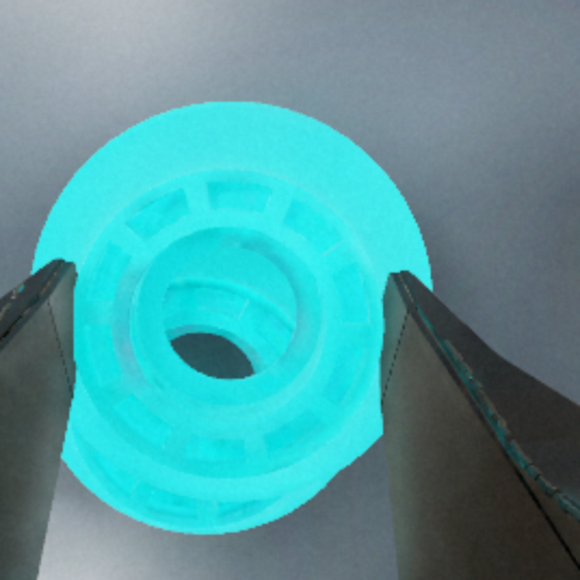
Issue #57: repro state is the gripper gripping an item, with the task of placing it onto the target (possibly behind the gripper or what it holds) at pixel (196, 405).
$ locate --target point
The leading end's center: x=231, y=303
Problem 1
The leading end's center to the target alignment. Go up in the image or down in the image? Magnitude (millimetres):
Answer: down, 17.5 mm
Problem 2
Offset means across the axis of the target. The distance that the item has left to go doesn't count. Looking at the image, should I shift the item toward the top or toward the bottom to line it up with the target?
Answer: Shift it toward the bottom of the image.
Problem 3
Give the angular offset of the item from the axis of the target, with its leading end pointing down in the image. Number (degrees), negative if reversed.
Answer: 3
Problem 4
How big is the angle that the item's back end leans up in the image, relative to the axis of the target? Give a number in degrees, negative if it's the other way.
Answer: 3
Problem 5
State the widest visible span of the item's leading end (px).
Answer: 400 px
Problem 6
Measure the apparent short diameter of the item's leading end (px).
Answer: 394 px
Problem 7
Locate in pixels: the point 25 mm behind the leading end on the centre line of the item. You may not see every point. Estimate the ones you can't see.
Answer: x=227, y=325
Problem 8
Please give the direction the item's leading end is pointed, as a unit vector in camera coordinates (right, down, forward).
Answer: [0.00, -0.08, 1.00]
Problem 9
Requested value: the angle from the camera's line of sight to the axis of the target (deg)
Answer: 15°
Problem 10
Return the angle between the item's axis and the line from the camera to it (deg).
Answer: 7°
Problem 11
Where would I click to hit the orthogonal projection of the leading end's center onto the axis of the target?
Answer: x=194, y=411
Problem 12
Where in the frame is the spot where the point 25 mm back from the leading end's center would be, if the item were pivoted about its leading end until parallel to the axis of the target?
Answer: x=226, y=334
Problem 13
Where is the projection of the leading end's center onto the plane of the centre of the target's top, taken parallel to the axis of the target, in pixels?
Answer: x=232, y=298
